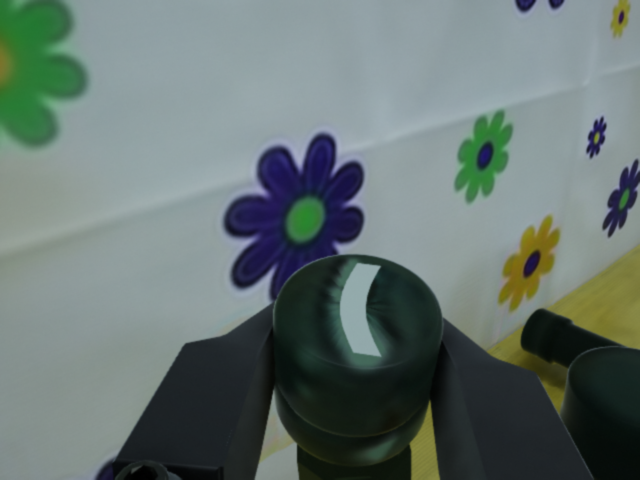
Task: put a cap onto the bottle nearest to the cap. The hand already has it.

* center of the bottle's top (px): (351, 437)
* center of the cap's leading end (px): (349, 399)
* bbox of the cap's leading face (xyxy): [276, 342, 423, 469]
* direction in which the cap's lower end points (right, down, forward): [-0.02, 0.78, 0.63]
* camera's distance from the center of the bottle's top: 12.5 cm
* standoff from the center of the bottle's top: 11.5 mm
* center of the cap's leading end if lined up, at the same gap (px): (349, 398)
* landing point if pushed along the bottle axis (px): (352, 438)
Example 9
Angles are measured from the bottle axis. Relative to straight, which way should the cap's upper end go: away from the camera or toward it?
Its upper end should go away from the camera.
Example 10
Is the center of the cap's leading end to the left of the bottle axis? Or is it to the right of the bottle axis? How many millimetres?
right, 0.1 mm
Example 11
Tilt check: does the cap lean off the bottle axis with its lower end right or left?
left
